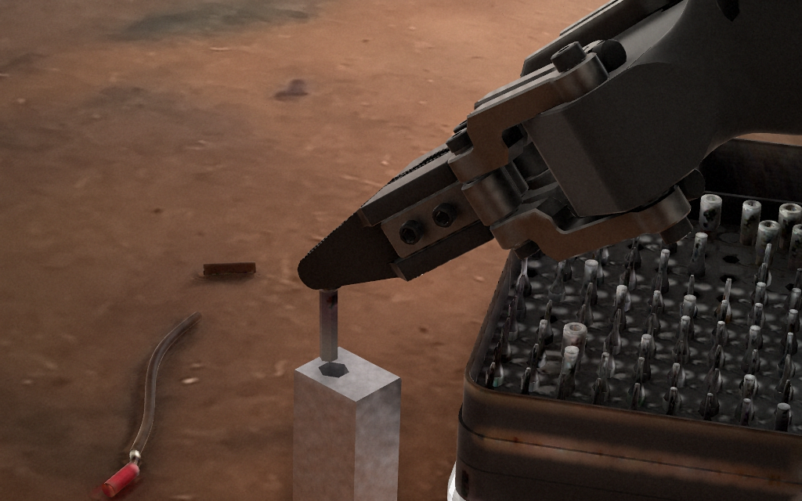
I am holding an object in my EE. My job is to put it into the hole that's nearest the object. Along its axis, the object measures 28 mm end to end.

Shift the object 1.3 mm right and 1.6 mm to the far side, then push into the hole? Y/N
No. That move goes the wrong way. Swing the object's back end 2 deg to the near side, pivoting on its leading end. Move the object 1.3 mm right and 1.6 mm to the near side. Then guide it straight in.
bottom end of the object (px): (328, 357)
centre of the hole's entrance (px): (333, 369)
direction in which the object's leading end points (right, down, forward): [-0.01, 0.90, 0.44]
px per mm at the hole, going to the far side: 2.1
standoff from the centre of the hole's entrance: 2.5 mm
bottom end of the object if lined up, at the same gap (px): (333, 361)
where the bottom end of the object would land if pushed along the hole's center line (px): (328, 366)
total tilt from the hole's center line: 2 deg
